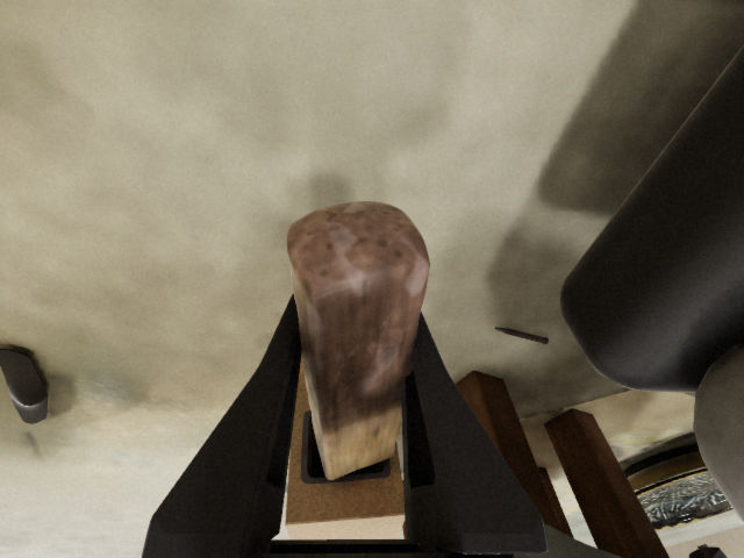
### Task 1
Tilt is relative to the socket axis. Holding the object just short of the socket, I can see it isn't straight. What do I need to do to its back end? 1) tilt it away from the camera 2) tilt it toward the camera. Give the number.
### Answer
1
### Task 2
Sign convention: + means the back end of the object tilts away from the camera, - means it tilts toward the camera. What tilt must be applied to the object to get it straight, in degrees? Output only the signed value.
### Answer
+3
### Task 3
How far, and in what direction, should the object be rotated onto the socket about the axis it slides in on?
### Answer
15 degrees clockwise
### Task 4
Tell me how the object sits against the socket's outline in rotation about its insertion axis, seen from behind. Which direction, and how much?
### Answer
Counterclockwise, 15 degrees
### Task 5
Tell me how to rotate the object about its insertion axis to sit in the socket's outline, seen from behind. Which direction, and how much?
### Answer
Clockwise, 15 degrees
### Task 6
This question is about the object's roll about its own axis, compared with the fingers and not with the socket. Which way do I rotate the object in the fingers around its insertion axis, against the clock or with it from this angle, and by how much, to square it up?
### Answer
With the clock, 19°
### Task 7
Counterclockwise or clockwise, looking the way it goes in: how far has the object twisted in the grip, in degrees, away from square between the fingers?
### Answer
counterclockwise, 19 degrees
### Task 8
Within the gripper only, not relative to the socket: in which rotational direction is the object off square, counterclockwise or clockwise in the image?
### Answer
Counterclockwise
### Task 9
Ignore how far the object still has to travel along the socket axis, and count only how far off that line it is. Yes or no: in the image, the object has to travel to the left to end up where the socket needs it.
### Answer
Yes
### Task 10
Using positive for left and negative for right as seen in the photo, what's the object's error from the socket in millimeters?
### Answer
-3.9 mm
